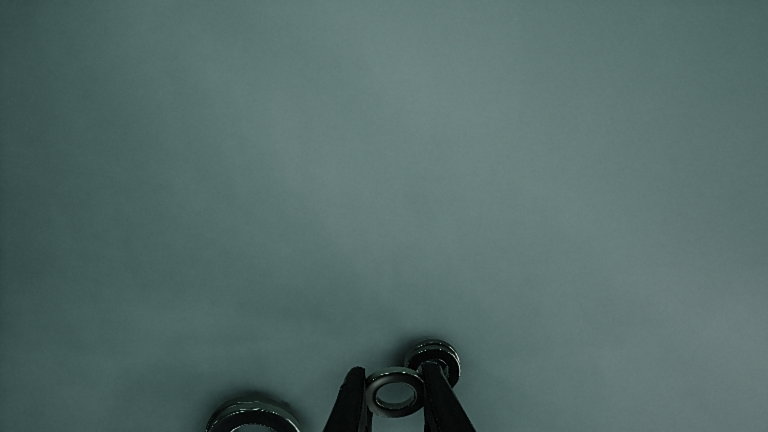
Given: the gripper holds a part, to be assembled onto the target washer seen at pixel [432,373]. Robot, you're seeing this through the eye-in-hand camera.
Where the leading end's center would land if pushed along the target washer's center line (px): (392, 353)
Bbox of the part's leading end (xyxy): [360, 366, 428, 412]
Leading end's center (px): (394, 390)
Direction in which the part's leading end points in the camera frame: [-0.03, -0.41, 0.91]
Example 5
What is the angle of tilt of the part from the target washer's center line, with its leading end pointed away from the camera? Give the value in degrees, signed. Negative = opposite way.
-10.9
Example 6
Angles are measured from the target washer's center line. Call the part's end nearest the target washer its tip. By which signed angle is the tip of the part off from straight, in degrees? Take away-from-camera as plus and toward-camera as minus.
-10.9°
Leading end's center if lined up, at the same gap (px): (441, 412)
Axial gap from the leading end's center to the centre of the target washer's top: 16.3 mm
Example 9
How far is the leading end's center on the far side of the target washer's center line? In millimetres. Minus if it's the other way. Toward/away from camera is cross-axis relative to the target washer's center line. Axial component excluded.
-10.0
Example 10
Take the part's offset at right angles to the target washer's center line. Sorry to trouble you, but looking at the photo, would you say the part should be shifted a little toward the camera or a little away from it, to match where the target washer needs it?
away
